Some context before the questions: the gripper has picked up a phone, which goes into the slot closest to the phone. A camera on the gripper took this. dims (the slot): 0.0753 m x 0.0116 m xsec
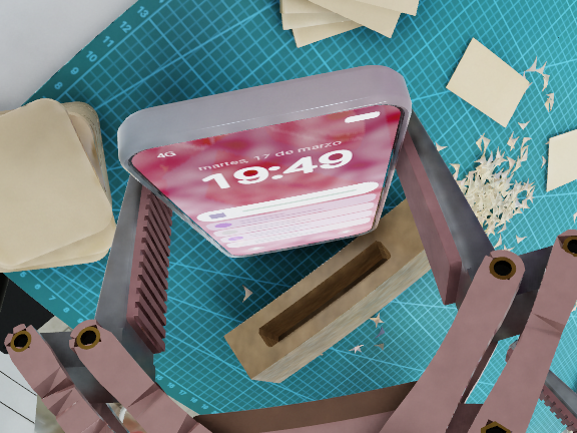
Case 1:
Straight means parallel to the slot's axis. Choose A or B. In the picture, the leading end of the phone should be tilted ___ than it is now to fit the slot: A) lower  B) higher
A
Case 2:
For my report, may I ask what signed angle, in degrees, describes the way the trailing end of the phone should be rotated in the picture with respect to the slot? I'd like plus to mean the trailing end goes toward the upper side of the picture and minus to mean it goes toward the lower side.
+7°
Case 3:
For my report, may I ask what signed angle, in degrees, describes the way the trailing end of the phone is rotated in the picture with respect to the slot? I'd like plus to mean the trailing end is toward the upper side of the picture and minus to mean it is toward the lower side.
-7°
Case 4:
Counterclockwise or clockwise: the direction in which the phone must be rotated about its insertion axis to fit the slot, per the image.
counterclockwise
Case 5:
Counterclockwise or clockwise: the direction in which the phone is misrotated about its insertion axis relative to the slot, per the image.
clockwise
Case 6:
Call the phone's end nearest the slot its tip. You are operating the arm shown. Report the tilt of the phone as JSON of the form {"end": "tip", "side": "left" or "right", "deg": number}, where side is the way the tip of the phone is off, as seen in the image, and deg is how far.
{"end": "tip", "side": "left", "deg": 10}
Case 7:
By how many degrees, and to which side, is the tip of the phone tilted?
10° to the left
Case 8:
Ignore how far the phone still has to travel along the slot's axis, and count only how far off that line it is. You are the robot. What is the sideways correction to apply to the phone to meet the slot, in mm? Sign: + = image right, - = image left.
+9.6 mm
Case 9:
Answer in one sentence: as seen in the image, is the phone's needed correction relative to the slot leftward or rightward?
Its needed correction is rightward.
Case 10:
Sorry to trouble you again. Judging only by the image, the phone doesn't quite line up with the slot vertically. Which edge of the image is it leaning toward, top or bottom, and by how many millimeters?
Top, 28.3 mm
